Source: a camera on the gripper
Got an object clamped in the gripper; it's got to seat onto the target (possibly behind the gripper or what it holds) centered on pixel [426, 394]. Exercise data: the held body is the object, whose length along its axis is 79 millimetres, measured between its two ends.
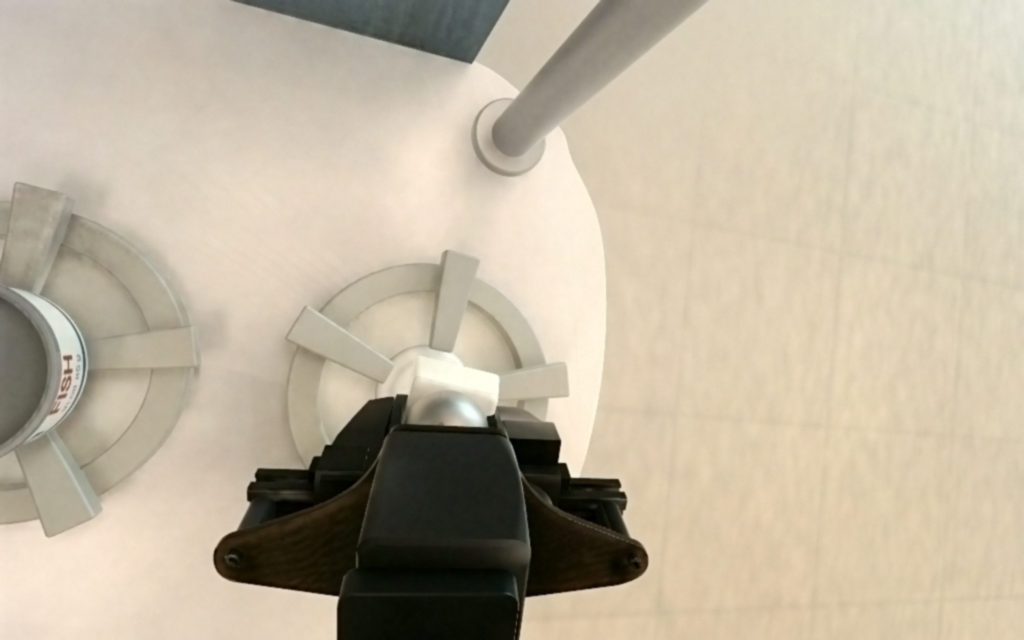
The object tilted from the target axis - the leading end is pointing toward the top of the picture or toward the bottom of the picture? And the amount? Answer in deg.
1° down

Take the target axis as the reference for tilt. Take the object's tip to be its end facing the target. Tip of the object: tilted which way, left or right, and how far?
12° to the right

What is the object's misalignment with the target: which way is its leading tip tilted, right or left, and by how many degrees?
Right, 12 degrees

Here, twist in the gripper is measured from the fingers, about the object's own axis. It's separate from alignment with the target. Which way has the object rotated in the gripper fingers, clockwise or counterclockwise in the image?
Clockwise

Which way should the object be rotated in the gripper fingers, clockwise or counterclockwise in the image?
Counterclockwise

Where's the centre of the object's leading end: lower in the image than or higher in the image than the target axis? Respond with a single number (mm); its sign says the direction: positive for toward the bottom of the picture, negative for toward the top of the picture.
+0.1

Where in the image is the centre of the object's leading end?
[447, 407]

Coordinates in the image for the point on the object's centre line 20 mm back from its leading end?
[447, 413]

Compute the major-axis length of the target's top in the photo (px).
71

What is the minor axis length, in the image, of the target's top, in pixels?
68

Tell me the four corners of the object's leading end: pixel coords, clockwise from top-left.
[415, 354], [500, 375], [479, 460], [393, 440]

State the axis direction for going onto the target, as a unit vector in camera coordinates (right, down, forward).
[-0.31, 0.02, 0.95]

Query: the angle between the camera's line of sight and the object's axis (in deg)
6

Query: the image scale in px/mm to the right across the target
2.0

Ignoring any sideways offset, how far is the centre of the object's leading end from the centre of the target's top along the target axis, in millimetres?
Can't tell exactly when looking along the axis: probably 37 to 67 mm. A look from the side would settle it.

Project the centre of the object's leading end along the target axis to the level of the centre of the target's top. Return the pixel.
[427, 394]
